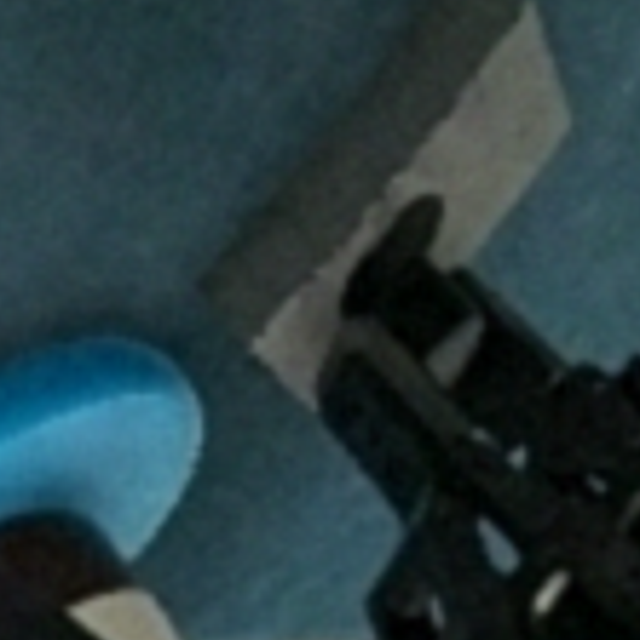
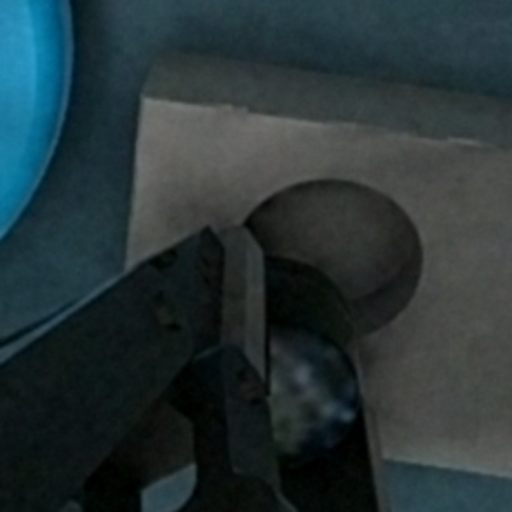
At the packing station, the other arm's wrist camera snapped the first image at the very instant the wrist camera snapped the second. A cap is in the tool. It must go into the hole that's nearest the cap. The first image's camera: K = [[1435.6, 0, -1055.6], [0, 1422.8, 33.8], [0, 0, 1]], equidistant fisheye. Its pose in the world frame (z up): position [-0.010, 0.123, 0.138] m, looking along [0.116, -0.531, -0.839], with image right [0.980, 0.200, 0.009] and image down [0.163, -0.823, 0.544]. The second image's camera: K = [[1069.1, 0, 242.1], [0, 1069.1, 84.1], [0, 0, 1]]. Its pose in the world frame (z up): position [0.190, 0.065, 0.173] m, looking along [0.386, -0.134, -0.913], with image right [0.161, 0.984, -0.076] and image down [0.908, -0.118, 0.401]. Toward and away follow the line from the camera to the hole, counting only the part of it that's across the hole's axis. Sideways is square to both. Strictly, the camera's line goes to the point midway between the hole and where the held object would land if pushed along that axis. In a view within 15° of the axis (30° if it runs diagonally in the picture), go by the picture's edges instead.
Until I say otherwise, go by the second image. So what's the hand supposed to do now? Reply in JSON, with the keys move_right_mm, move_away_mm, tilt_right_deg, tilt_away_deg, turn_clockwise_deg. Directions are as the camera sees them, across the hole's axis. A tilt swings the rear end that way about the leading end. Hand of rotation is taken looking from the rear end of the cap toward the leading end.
{"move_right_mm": 9.4, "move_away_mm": -12.6, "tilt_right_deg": -2, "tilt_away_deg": -1, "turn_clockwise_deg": 0}
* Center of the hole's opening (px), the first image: (392, 259)
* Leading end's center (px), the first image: (383, 312)
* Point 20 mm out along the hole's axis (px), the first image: (449, 326)
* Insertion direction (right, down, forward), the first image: [-0.01, -0.54, 0.84]
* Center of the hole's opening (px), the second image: (325, 264)
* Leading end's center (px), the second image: (266, 327)
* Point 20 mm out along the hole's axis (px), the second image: (324, 337)
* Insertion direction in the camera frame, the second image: [0.08, -0.40, 0.91]
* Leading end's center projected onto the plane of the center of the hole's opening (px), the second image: (266, 321)
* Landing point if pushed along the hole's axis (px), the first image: (379, 307)
